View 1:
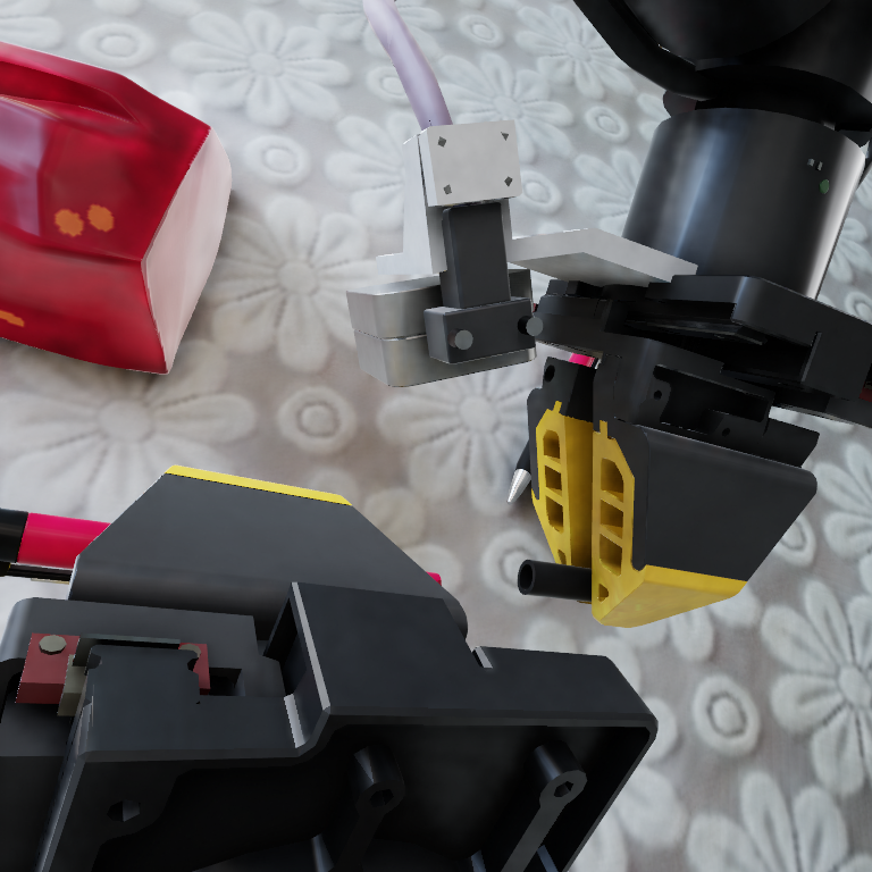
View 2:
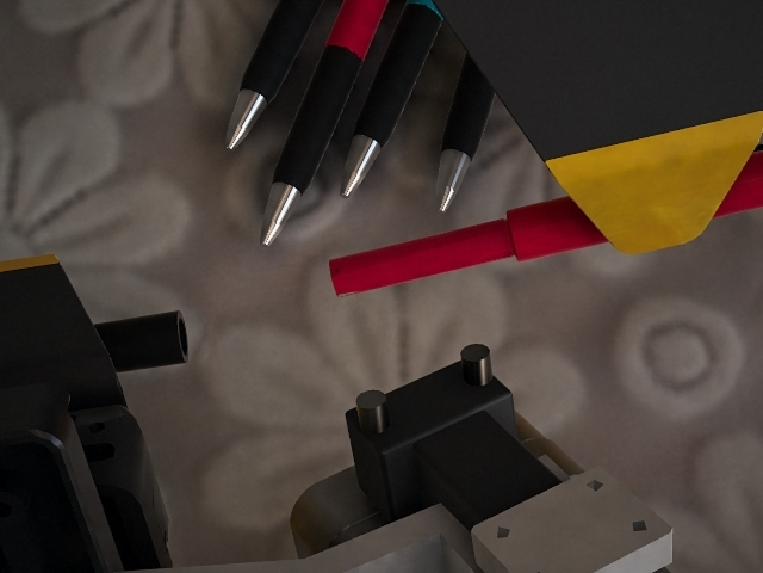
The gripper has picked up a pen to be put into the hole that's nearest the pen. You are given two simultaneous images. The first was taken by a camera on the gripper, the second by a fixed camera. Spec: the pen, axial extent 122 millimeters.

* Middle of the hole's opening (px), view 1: [525, 576]
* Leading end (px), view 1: [434, 586]
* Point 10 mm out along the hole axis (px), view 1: [496, 573]
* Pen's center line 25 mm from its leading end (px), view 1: [351, 576]
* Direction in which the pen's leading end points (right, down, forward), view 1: [0.85, 0.21, 0.48]
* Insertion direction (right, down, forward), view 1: [0.92, 0.19, 0.36]
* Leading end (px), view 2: [334, 278]
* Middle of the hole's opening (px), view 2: [183, 337]
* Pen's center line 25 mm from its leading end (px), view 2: [461, 249]
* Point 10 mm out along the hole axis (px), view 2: [234, 329]
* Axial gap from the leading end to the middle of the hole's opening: 30.4 mm
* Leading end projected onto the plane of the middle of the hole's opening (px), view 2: [178, 302]
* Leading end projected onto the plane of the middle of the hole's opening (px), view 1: [529, 597]
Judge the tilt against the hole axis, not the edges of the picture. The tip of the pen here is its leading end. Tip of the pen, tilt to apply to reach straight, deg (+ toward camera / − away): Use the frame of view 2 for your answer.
7°
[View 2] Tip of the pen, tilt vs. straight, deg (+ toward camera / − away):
-7°
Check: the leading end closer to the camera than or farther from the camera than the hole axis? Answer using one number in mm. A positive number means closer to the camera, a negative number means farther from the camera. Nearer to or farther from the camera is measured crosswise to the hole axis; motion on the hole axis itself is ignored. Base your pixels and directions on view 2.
-0.7
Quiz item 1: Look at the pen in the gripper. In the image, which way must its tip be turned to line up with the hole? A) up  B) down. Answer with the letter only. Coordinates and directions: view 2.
A
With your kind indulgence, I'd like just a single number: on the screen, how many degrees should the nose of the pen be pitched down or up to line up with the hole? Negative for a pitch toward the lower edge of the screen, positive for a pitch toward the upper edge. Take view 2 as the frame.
+4°
